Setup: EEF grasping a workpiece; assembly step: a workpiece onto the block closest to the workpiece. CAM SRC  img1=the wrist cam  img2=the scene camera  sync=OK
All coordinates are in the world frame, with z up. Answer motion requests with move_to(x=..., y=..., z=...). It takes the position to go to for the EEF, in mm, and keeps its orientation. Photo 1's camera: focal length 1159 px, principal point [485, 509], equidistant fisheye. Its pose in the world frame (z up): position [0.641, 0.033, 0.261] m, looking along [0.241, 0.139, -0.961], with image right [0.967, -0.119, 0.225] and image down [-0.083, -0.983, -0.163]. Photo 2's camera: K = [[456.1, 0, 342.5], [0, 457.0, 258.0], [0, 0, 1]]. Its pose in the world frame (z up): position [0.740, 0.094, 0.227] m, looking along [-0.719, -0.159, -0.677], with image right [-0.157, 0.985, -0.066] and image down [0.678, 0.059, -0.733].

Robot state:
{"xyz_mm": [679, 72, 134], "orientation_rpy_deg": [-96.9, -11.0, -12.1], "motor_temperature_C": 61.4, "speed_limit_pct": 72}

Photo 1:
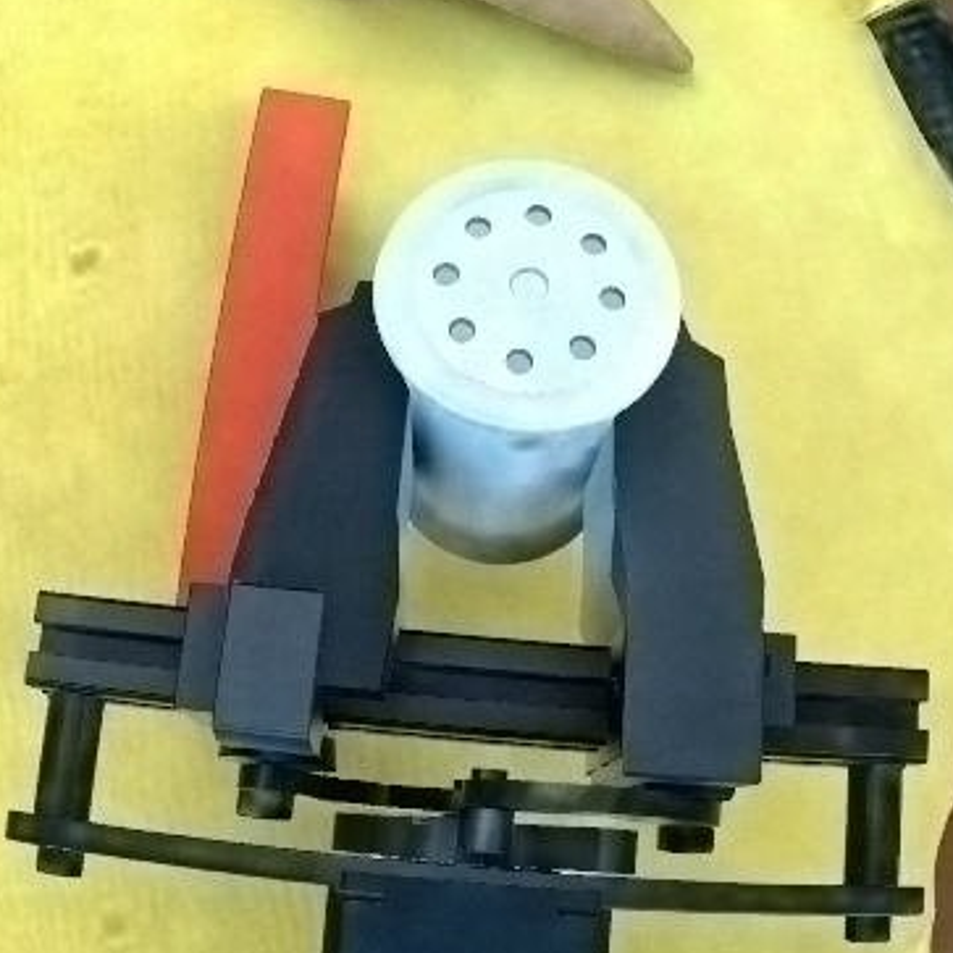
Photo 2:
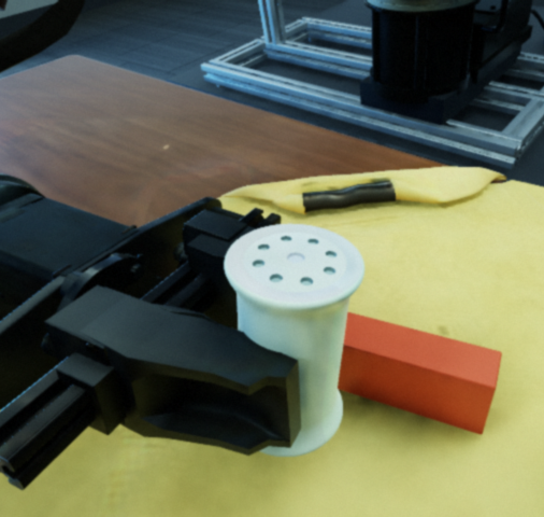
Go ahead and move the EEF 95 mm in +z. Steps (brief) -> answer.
Now at [679, 72, 134]
Move by [0, 0, 95]
x: 679 + 0 = 679
y: 72 + 0 = 72
z: 134 + 95 = 229
So: move_to(x=679, y=72, z=229)

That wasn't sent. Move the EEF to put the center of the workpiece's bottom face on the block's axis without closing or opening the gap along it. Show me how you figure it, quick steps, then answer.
Now at [679, 72, 134]
Move by [-31, 15, 0]
x: 679 - 31 = 648
y: 72 + 15 = 87
z: 134 + 0 = 134
So: move_to(x=648, y=87, z=134)
